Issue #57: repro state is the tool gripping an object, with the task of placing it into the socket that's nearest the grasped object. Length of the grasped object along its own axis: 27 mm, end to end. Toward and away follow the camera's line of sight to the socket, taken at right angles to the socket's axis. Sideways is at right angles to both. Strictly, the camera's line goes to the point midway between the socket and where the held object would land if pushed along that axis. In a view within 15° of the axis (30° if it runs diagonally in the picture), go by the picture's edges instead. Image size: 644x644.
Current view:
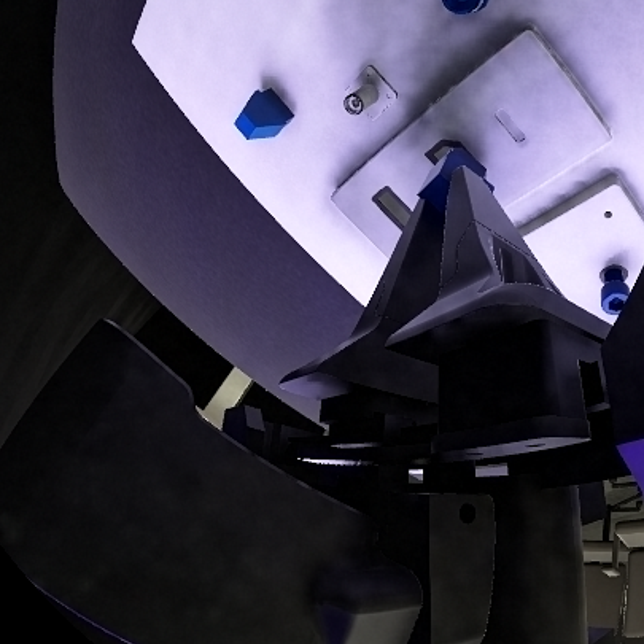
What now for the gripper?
Swing the object's back end 3° to the left and 3° toward the viewer, pivoting on its leading end. Shift the object 3.5 mm to the left and 4.3 mm away from the viewer. Then push it straight in.

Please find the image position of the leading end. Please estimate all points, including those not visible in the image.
[467, 164]

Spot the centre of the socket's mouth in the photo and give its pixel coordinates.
[456, 165]

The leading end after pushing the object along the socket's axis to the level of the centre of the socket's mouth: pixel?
[469, 161]
